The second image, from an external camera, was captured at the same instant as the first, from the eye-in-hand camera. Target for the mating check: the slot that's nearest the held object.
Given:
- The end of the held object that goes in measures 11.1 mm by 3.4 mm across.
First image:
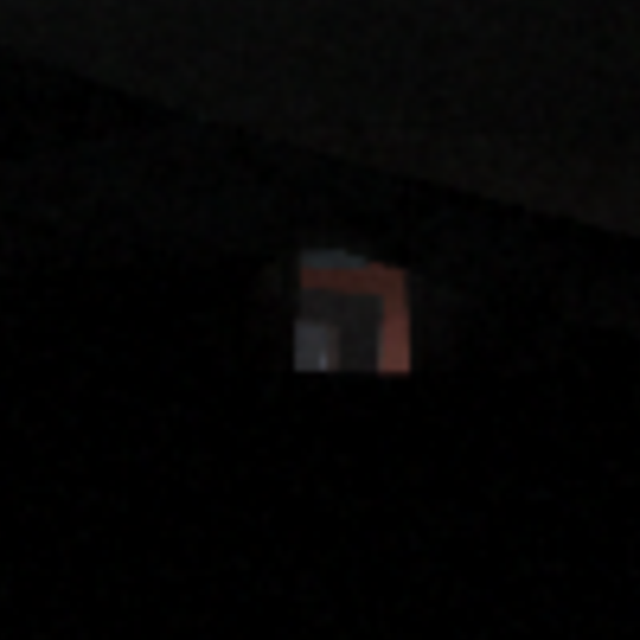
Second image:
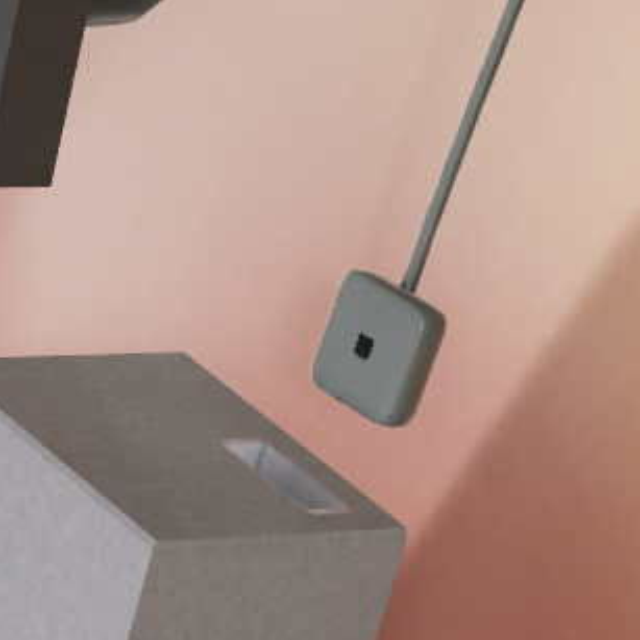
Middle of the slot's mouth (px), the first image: [246, 341]
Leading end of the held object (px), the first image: [301, 256]
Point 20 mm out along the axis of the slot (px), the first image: [265, 174]
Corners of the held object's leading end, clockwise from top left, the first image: [228, 237], [374, 244], [375, 276], [226, 268]
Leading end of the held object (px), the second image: [355, 408]
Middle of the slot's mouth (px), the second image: [285, 475]
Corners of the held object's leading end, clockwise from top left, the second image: [302, 380], [330, 383], [409, 437], [381, 434]
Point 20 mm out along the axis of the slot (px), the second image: [346, 262]
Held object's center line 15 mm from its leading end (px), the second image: [417, 246]
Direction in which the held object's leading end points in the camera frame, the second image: [-0.34, 0.91, 0.23]
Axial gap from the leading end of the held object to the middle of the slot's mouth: 7.9 mm
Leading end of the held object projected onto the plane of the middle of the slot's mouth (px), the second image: [331, 492]
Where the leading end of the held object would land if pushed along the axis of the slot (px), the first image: [292, 319]
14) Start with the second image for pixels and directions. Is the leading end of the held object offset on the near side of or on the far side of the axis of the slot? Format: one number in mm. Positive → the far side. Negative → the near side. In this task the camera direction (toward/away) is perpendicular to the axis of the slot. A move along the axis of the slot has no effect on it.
-0.7
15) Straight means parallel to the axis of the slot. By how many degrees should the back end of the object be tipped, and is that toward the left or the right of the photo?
4°, toward the left.
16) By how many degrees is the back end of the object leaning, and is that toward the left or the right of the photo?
4°, toward the right.
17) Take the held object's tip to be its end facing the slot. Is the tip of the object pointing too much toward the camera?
Yes
